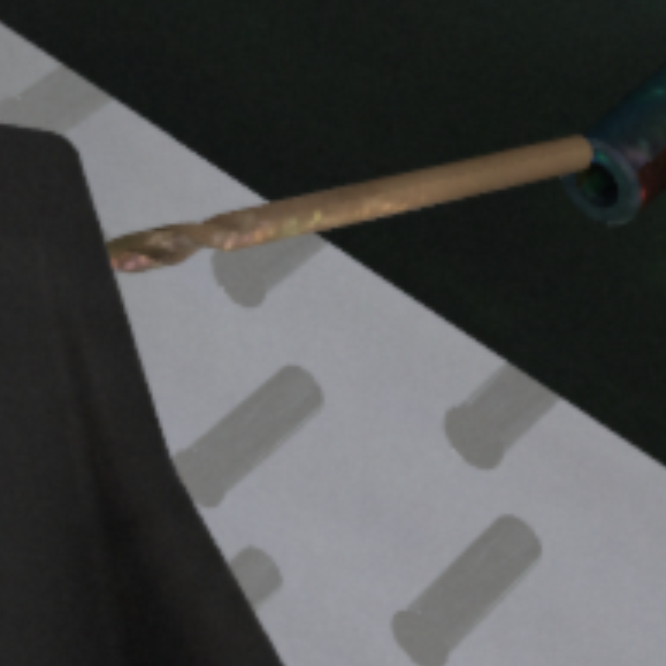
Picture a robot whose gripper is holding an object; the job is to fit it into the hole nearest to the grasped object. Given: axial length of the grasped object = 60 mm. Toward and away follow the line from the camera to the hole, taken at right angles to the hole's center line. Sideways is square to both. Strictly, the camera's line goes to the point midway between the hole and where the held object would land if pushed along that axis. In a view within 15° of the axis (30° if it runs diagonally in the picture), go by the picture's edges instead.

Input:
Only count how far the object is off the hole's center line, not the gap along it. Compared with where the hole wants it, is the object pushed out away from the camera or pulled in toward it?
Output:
Pulled in
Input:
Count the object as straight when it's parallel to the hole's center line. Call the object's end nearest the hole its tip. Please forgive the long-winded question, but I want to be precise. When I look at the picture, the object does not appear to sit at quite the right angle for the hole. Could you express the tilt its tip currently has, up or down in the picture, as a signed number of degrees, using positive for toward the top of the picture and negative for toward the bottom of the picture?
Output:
-19°
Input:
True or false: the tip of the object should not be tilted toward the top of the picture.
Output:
False
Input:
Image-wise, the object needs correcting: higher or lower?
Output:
Lower
